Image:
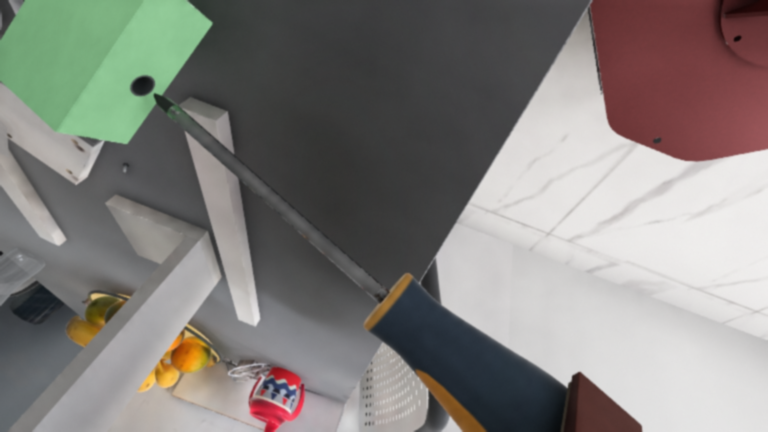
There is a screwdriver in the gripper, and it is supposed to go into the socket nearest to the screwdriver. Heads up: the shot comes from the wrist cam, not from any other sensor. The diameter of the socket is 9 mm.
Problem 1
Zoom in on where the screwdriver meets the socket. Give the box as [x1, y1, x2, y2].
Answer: [110, 50, 220, 160]
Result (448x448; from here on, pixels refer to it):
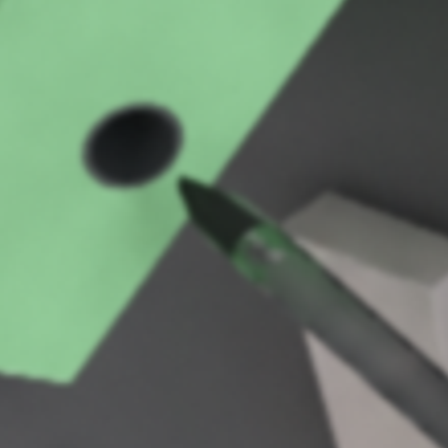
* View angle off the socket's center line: 49°
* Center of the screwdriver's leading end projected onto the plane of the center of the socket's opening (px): (140, 142)
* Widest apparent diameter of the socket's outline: 90 px
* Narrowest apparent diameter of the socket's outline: 69 px
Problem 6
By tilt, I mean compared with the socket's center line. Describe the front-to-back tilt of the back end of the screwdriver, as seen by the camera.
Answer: Leaning toward the camera
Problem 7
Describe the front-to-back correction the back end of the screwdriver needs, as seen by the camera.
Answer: Leaning away from the camera
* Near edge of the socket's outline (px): (106, 122)
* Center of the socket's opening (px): (134, 146)
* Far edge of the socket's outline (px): (160, 170)
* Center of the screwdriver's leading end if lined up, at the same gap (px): (177, 185)
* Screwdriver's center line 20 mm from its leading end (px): (314, 297)
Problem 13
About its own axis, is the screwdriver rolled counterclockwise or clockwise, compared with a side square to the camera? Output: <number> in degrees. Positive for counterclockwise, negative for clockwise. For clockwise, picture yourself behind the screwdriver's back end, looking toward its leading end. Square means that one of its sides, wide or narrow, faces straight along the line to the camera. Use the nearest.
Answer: 18
